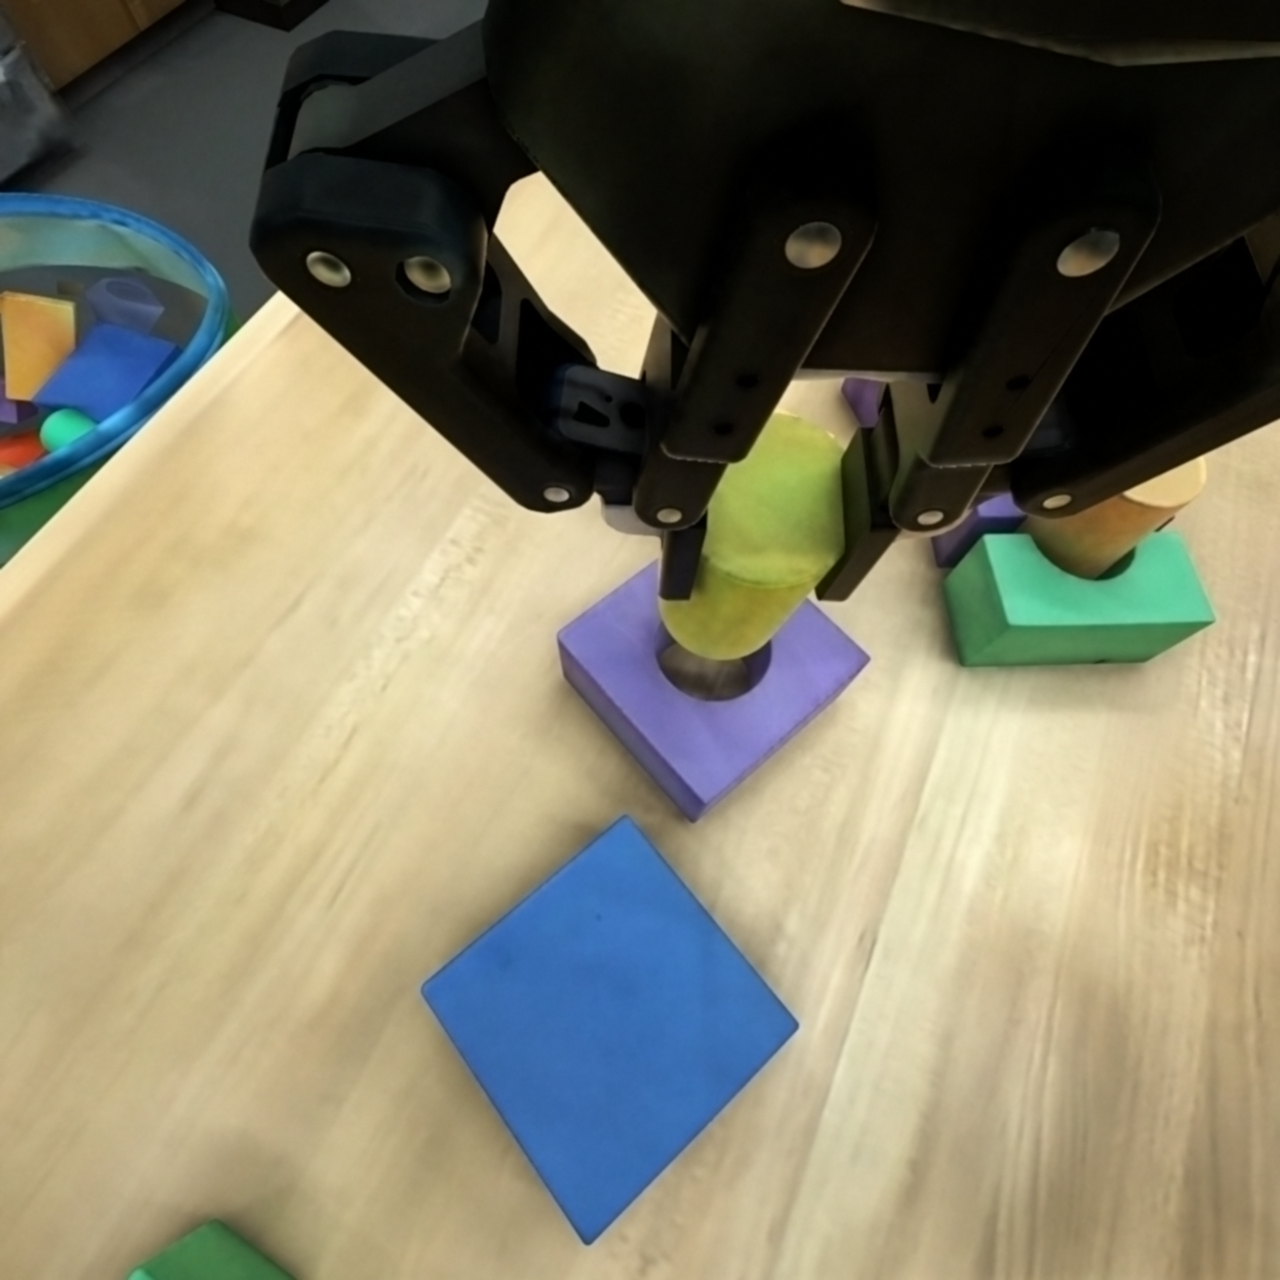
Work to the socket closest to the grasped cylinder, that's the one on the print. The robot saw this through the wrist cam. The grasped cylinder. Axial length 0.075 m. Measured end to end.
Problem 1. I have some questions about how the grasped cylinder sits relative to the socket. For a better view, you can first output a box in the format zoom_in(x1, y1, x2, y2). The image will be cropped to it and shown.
zoom_in(390, 210, 930, 750)
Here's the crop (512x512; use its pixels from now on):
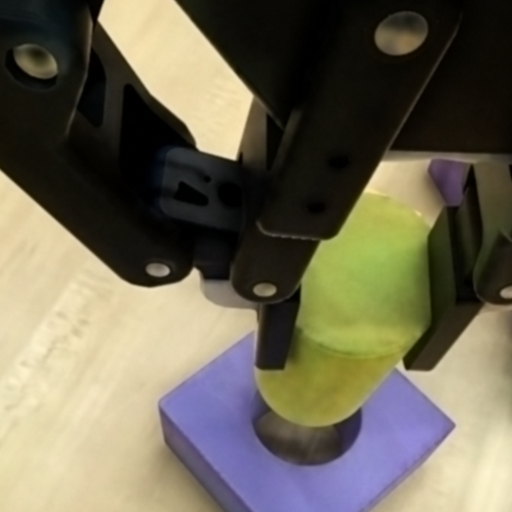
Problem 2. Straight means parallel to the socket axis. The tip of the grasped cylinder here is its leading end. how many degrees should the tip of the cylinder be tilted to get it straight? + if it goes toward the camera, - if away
+11°
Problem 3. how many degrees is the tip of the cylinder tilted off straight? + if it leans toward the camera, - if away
-11°
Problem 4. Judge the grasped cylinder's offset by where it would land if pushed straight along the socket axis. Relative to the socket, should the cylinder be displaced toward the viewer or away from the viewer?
Toward the viewer
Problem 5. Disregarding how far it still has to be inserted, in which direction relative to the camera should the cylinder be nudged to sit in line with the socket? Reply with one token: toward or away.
toward
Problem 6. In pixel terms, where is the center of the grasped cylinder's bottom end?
(313, 368)
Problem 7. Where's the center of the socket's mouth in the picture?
(306, 413)
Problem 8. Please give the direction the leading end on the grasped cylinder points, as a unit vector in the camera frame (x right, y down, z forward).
[-0.02, 0.22, 0.98]
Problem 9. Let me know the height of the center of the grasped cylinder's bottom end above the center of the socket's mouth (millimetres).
25.0 mm
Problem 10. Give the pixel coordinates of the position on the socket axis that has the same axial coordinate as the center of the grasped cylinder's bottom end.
(316, 381)
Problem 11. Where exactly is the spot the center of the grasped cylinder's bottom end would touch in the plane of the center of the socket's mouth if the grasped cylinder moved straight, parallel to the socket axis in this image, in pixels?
(304, 401)
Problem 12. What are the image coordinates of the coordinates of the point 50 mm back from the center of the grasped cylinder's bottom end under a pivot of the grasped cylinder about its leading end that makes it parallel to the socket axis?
(340, 277)
